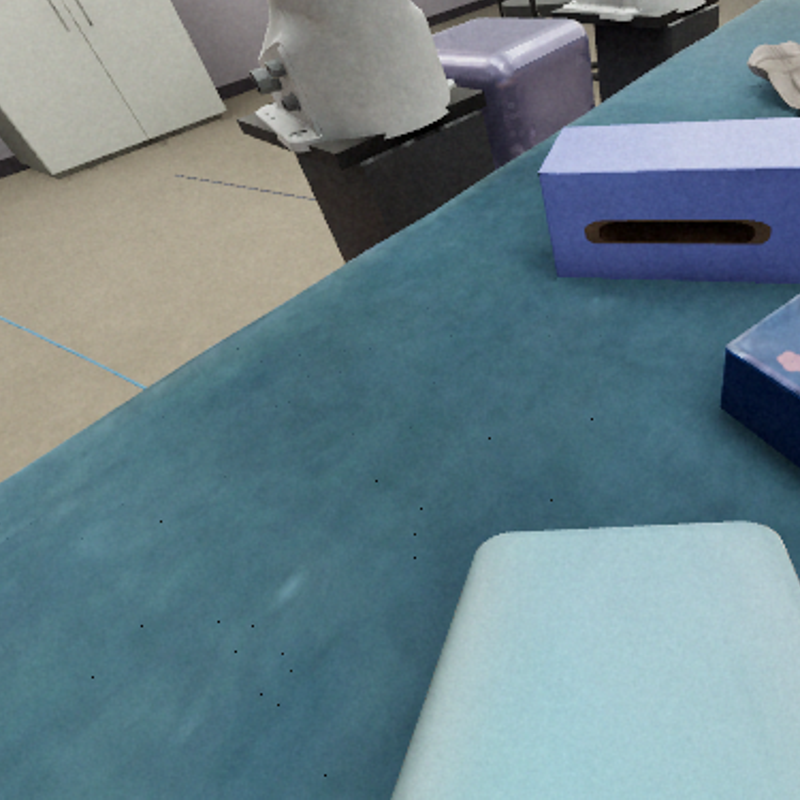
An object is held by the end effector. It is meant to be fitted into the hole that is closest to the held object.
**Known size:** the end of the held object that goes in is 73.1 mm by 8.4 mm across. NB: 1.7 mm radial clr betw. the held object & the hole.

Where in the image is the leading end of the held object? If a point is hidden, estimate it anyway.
(623, 533)

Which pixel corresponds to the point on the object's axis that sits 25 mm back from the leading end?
(627, 619)

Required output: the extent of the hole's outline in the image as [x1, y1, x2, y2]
[599, 221, 754, 242]

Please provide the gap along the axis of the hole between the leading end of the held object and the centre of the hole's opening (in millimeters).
163

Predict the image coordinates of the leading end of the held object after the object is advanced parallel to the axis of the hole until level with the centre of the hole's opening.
(667, 206)

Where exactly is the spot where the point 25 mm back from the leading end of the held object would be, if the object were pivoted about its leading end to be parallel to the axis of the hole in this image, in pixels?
(608, 647)

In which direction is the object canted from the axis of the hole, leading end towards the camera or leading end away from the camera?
away

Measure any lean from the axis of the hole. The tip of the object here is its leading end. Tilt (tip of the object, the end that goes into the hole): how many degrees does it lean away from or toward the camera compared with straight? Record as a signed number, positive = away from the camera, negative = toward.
24°

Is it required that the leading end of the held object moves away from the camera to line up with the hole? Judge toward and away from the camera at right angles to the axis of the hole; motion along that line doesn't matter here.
yes

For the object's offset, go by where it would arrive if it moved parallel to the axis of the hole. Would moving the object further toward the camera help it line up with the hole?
No

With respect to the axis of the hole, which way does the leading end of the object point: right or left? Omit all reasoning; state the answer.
left
